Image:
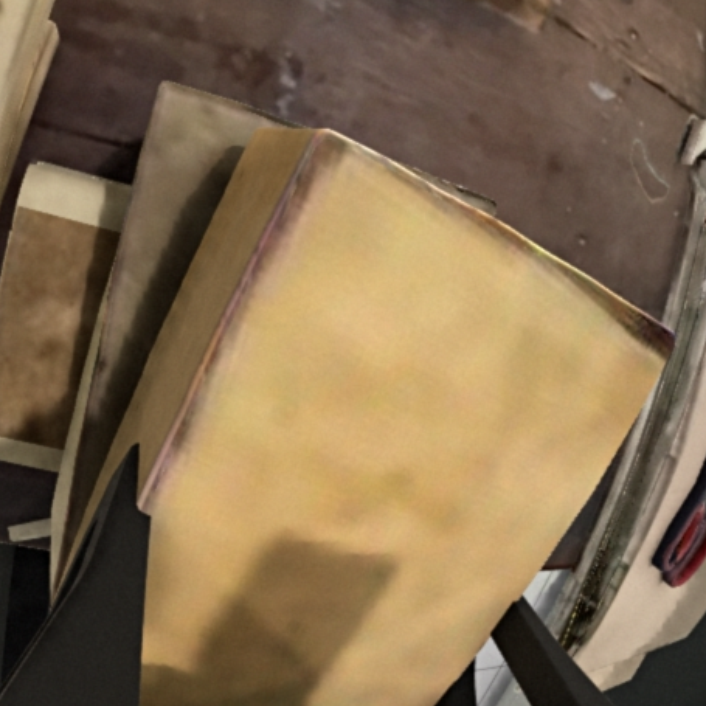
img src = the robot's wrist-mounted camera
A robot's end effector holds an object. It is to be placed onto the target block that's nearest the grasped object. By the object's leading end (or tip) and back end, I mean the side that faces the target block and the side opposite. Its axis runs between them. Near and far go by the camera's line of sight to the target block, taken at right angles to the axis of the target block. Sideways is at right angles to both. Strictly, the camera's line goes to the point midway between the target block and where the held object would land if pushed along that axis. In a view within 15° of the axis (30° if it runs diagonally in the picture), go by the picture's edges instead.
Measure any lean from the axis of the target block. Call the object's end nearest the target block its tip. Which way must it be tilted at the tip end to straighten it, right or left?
left
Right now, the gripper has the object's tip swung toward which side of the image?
Right
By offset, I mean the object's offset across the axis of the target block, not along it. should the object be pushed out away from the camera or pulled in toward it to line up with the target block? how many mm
pulled in toward the camera, 7 mm
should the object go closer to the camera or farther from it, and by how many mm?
closer to the camera, 7 mm
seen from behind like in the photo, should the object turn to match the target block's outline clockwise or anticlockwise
anticlockwise
